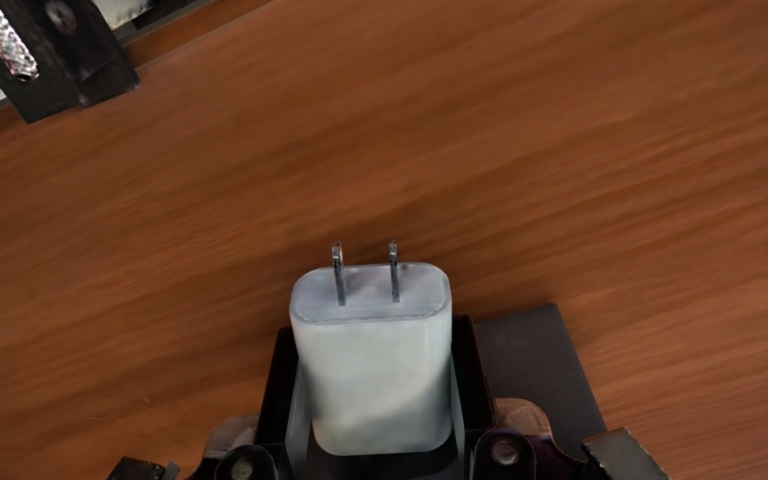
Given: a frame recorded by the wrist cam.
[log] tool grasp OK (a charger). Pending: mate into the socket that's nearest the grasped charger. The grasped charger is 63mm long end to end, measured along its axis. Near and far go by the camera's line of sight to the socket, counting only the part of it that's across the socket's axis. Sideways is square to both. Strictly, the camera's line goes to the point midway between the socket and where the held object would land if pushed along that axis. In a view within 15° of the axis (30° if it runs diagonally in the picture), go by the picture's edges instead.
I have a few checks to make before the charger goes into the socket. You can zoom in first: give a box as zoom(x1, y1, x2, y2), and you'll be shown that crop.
zoom(180, 150, 510, 480)
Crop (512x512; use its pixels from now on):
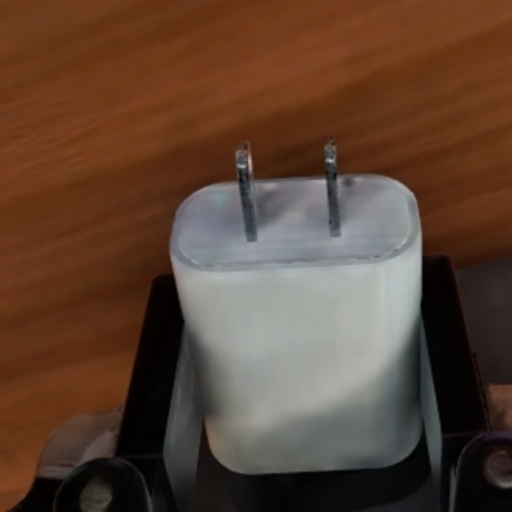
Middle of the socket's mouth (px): [330, 456]
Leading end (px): [315, 419]
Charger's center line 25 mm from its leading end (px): [305, 322]
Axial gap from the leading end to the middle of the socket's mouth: 0.0077 m
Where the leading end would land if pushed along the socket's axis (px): [328, 444]
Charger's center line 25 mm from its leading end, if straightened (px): [267, 328]
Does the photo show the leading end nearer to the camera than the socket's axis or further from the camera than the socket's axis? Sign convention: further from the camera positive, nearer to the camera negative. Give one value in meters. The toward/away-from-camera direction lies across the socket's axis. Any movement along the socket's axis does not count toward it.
0.0027
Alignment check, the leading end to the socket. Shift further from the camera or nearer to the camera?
Nearer
